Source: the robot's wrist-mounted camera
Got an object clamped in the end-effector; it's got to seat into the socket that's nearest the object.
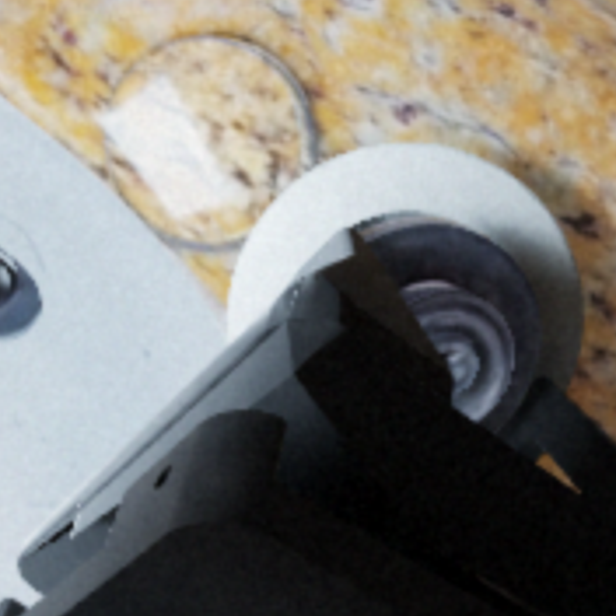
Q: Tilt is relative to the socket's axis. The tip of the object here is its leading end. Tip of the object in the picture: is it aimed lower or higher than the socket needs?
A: higher

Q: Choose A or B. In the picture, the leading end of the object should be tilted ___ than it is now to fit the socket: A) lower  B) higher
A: A

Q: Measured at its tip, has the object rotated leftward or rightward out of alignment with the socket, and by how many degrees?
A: Leftward, 12.9°

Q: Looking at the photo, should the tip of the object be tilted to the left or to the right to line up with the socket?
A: To the right.

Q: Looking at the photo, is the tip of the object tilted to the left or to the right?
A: To the left.
